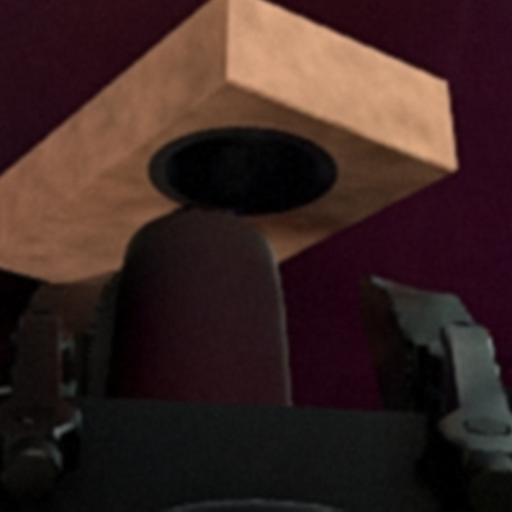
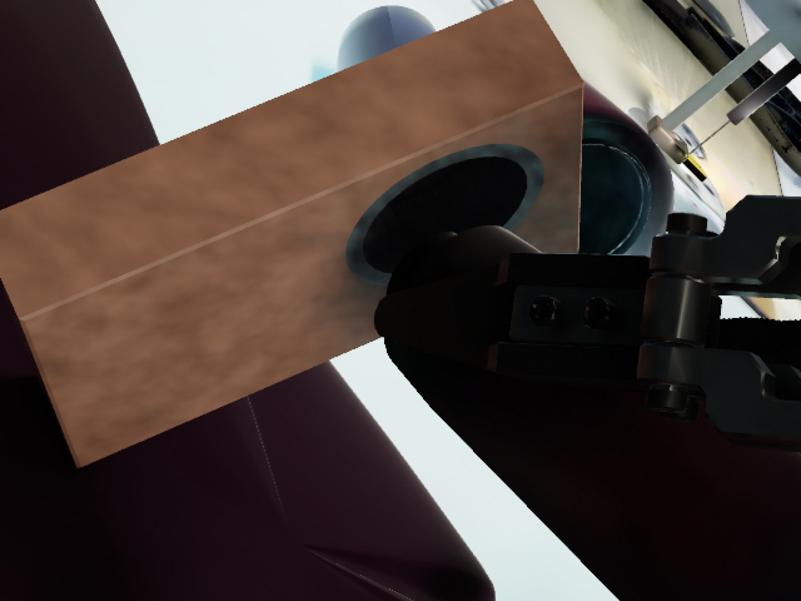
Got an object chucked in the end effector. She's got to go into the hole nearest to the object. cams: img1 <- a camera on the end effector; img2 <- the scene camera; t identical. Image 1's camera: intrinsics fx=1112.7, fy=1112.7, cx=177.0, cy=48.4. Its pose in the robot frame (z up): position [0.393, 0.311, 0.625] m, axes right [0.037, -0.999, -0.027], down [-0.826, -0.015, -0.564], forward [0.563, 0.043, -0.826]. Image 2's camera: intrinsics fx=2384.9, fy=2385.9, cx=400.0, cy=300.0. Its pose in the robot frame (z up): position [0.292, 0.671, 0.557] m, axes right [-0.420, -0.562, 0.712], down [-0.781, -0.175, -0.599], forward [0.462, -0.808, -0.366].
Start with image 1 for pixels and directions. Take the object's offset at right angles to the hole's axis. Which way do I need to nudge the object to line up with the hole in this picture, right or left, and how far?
Right, 8.6 mm
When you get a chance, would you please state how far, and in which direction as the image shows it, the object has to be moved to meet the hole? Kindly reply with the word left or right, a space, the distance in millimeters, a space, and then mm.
right 8.6 mm
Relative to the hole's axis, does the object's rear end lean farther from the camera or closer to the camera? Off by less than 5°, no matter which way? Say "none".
Closer
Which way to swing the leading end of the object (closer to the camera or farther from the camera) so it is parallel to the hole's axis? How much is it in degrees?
Closer, 18°
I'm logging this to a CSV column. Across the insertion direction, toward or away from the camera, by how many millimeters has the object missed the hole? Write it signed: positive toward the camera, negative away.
-5.7
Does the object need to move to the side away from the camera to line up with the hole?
No
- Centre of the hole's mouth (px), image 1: [242, 174]
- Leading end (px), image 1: [201, 230]
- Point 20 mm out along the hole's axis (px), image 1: [241, 260]
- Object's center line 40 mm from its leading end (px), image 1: [195, 389]
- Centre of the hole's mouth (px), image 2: [445, 216]
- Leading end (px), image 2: [423, 271]
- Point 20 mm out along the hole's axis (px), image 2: [492, 299]
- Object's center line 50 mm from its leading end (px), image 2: [603, 433]
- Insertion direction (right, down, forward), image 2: [-0.42, -0.78, 0.46]
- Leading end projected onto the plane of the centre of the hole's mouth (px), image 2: [398, 226]
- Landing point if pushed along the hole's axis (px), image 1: [202, 185]
